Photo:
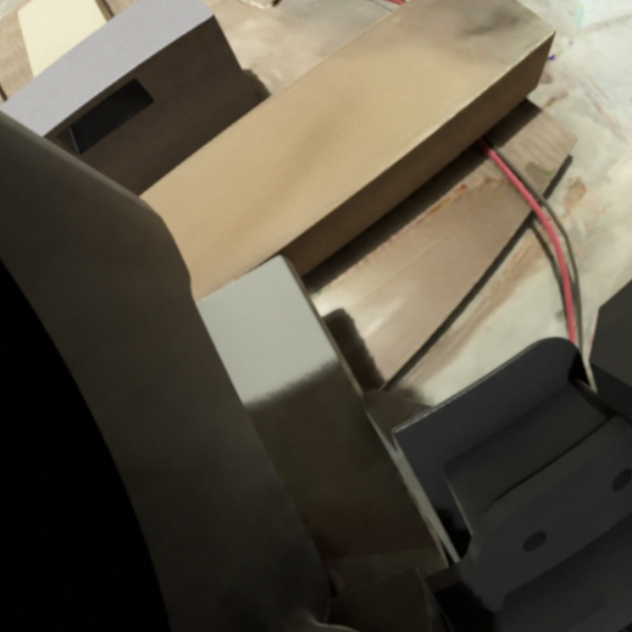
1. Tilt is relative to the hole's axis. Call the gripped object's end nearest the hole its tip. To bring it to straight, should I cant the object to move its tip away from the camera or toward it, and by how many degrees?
Tip away from the camera, 12°
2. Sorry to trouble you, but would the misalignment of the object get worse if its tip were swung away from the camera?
No
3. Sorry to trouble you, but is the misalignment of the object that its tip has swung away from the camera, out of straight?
No
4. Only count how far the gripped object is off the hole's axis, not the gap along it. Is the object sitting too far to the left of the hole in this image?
No
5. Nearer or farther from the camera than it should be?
nearer
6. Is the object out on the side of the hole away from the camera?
No
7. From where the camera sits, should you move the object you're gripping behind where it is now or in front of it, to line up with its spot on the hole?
Behind
